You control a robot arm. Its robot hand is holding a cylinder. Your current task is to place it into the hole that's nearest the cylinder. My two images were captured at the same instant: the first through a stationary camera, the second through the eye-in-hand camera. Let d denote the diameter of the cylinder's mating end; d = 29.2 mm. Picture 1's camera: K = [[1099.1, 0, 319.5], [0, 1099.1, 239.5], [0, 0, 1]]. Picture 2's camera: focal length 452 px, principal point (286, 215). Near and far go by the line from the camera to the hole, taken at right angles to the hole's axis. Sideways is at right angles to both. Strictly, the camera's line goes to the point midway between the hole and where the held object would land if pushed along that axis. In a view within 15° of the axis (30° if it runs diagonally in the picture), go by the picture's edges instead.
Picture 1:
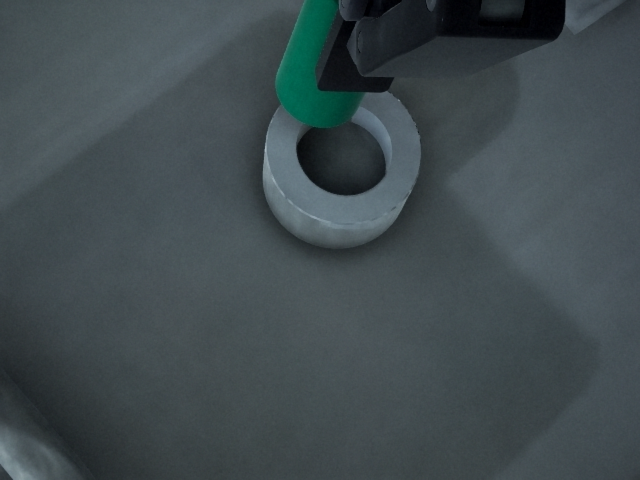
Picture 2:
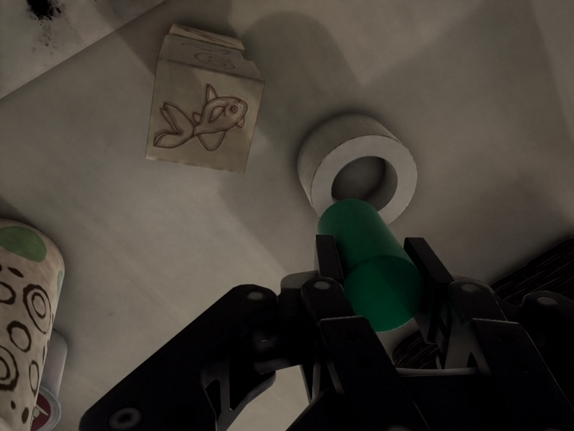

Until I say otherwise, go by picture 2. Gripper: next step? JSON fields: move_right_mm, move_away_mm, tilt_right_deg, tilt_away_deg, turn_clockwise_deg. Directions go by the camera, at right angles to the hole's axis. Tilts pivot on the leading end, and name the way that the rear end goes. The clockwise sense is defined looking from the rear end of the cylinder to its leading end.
{"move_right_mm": 16.2, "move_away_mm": -0.3, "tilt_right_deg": 2, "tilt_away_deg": 13, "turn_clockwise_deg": 0}
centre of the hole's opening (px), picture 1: (344, 148)
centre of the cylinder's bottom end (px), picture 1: (318, 89)
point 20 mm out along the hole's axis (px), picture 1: (350, 127)
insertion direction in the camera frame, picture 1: [-0.08, 0.26, 0.96]
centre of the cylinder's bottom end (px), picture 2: (349, 228)
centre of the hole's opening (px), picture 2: (364, 187)
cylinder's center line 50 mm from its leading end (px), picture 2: (372, 282)
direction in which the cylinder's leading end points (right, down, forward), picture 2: [-0.03, -0.35, 0.94]
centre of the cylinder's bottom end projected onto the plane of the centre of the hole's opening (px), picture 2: (336, 206)
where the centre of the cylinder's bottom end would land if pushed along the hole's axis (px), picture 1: (313, 114)
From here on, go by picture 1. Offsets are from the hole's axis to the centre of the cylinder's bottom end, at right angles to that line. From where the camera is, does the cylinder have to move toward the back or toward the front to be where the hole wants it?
front
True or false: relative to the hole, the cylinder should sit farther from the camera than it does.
False
